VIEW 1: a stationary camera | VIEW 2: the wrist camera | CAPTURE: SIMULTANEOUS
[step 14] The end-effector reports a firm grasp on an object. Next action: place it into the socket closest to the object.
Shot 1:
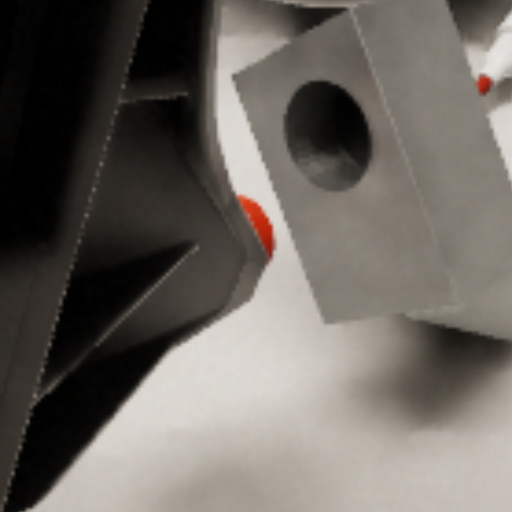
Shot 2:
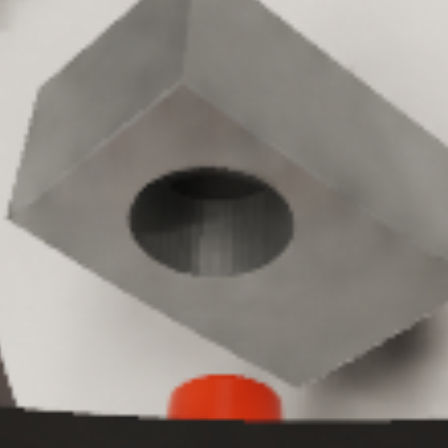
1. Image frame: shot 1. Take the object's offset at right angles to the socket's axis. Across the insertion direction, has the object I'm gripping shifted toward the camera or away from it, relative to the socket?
It has shifted away from the camera.
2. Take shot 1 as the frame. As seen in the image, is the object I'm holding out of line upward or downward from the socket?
downward
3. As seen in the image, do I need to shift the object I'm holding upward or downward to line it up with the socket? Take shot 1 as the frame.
upward
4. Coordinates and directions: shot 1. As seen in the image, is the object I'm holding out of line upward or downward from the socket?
downward
